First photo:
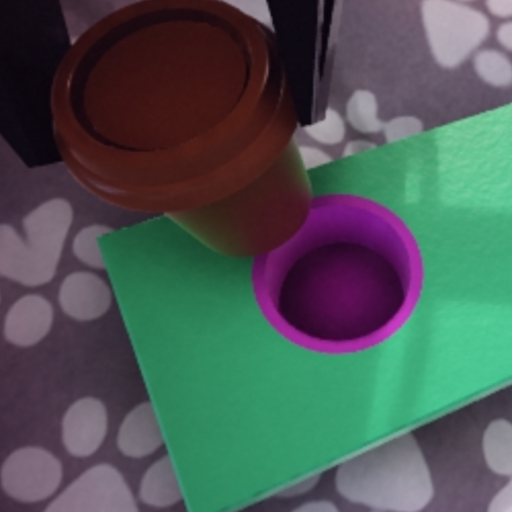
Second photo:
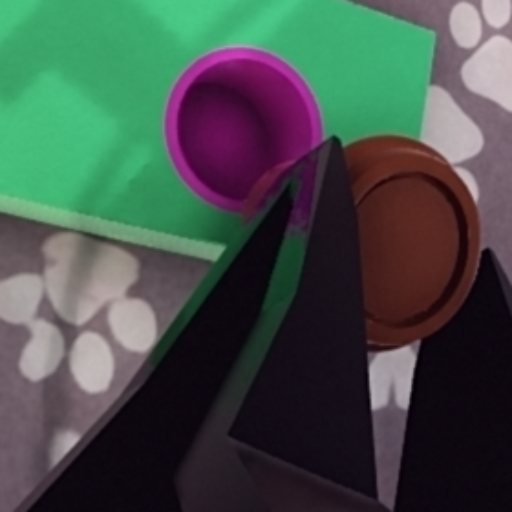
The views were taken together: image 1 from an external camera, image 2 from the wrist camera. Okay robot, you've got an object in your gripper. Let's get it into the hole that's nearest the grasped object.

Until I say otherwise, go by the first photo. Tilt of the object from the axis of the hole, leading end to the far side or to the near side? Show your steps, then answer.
Leading end at [254, 206]
30 mm back along its center line: [169, 87]
If it were straight, that would be at [216, 109]
The difference has a component of 33.2 px to the far side
At about 7.2 px/mm, that's 33.2 / 7.2 = 4.6 mm
Its tail end leans asin(4.6 / 30) = 9° that way, so its leading end points to the near side
So: Near side
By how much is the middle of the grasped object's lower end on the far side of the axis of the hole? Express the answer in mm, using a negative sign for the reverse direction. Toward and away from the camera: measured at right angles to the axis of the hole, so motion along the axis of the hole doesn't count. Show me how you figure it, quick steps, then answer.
The first photo: leading end at [254, 206], hole at [339, 270]
The second photo: leading end at [292, 220], hole at [246, 129]
Let g be the gap along the axis, d the offset away from the first photo's camera, and s the offset to the right in the first photo
s ≈ -10.7 mm
In the first photo it looks 12.0 mm out along the axis: 0.3 g + 0.94 d + 0.15 s = 12.0
In the second photo it looks 0.5 mm out along the axis: 0.38 g - 0.65 d - 0.65 s = 0.5
Solving: g = 5.0 mm, d = 12.9 mm
So: 12.9
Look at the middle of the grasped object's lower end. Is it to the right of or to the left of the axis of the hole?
Left
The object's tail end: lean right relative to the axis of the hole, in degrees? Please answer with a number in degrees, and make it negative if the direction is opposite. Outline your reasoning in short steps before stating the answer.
Leading end at [254, 206]
30 mm back along its center line: [169, 87]
If it were straight, that would be at [216, 109]
The difference has a component of 41.2 px left
At about 8.73 px/mm, that's 41.2 / 8.73 = 4.7 mm
Its tail end leans asin(4.7 / 30) = 9° that way, so its leading end points right
So: -9
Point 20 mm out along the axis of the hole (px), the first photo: [335, 229]
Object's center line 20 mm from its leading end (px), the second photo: [358, 237]
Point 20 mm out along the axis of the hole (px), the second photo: [293, 107]
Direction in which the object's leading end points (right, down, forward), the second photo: [-0.54, -0.06, 0.84]
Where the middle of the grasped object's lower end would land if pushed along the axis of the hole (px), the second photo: [280, 222]
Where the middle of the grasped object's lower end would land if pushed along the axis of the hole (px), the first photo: [258, 217]
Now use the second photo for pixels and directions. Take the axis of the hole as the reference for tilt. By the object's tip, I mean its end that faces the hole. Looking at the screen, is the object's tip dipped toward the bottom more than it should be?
No
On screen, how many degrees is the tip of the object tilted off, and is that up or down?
13°, up
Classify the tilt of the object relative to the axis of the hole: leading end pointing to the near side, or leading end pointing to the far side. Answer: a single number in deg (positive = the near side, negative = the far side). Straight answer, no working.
2
